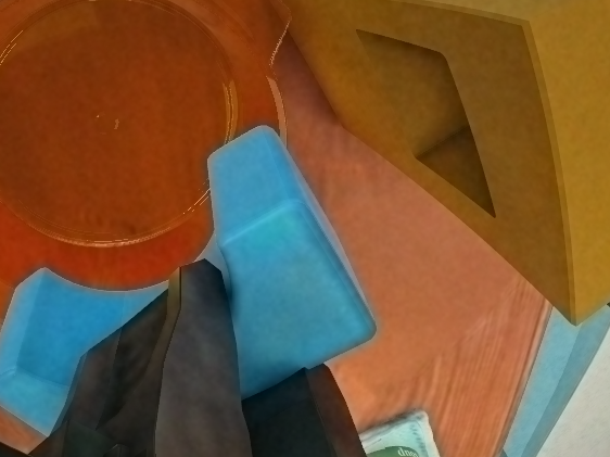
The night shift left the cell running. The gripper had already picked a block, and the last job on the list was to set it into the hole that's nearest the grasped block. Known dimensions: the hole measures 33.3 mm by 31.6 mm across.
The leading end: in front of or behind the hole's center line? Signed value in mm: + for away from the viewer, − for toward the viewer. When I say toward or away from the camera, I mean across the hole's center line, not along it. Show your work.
Leading end at (325, 222), hole at (426, 116)
Gap along the axis ≈ 27.6 mm
Pushed straight in, it lands at (456, 141)
Its miss has a component of 12.5 px toward the viewer
Scale that way ≈ 1.89 px/mm
Offset = 12.5 / 1.89 = 6.6 mm
Answer: -6.6

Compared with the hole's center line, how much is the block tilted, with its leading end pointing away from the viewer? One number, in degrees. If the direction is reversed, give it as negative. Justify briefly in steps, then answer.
Leading end at (325, 222)
50 mm back along its center line: (97, 348)
If it were straight, that would be at (96, 374)
The difference has a component of 13.4 px away from the viewer
At about 2.32 px/mm, that's 13.4 / 2.32 = 5.8 mm
Its back end leans asin(5.8 / 50) = 7° that way, so its leading end points toward the viewer
Answer: -7

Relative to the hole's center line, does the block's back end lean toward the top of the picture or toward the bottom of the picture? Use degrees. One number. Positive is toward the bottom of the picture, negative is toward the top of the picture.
-4

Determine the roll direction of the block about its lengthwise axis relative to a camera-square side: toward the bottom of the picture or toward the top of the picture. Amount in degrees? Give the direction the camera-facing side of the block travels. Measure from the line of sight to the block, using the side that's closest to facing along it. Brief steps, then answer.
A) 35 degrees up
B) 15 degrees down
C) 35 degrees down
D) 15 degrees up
Across its leading end, its midline runs from (282, 151) to (358, 281)
Square to the camera, that would run from (281, 143) to (367, 302)
So it's rolled about 35° toward the bottom of the picture
Answer: C
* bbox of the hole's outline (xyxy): [354, 28, 497, 220]
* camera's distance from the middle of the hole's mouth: 9.7 cm
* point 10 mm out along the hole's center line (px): (382, 142)
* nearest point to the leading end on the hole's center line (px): (302, 192)
